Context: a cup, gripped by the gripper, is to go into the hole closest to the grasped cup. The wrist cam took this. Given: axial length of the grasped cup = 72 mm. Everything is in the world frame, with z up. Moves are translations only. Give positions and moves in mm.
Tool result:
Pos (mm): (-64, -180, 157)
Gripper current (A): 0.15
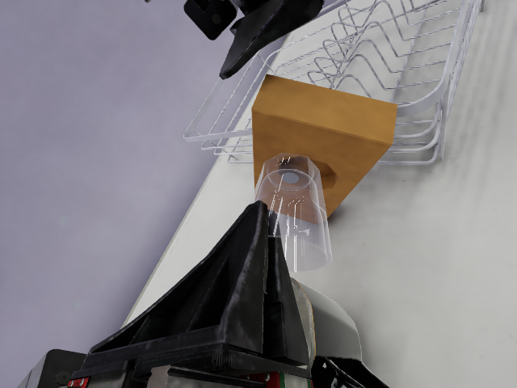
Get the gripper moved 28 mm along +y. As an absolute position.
(-64, -152, 157)
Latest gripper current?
0.15 A
